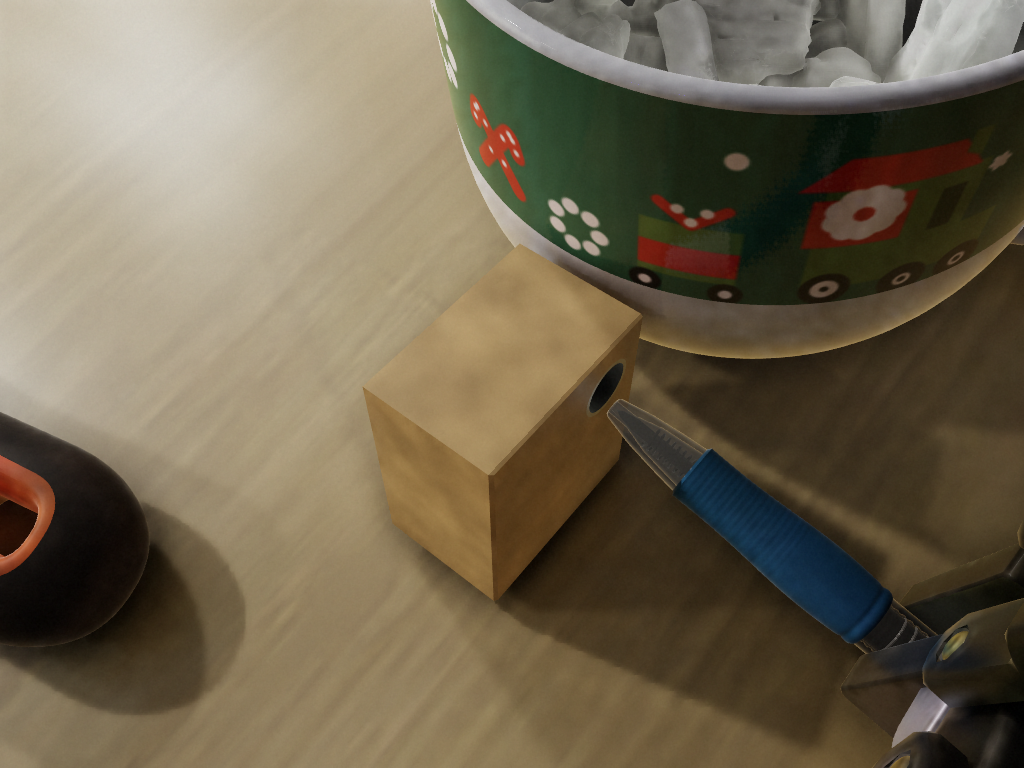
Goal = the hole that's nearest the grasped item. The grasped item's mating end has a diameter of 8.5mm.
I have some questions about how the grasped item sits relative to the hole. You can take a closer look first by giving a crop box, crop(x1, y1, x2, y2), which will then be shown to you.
crop(530, 280, 770, 520)
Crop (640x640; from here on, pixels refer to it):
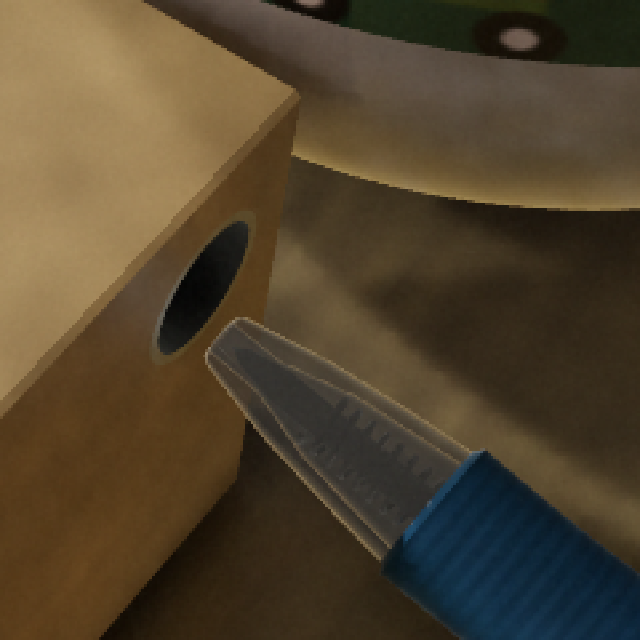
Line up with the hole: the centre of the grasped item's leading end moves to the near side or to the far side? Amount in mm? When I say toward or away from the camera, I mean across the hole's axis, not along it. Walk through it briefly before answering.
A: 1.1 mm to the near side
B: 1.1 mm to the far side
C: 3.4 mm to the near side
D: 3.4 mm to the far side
Leading end at (220, 336), hole at (204, 288)
Gap along the axis ≈ 1.7 mm
Pushed straight in, it lands at (199, 323)
Its miss has a component of 15.4 px to the far side
Scale that way ≈ 4.47 px/mm
Offset = 15.4 / 4.47 = 3.4 mm
Answer: C
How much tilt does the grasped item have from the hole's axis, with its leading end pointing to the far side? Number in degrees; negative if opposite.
-9
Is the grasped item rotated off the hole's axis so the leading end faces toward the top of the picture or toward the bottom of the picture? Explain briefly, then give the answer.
Leading end at (220, 336)
20 mm back along its center line: (465, 541)
If it were straight, that would be at (487, 504)
The difference has a component of 43.5 px toward the bottom of the picture
At about 16.14 px/mm, that's 43.5 / 16.14 = 2.7 mm
Its back end leans asin(2.7 / 20) = 8° that way, so its leading end points toward the top of the picture
Answer: Up
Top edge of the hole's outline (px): (245, 222)
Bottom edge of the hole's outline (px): (162, 353)
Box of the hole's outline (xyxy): [158, 221, 248, 353]
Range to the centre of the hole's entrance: 16.3 cm
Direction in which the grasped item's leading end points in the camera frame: [-0.74, -0.64, 0.21]
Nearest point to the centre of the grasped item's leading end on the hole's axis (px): (225, 301)
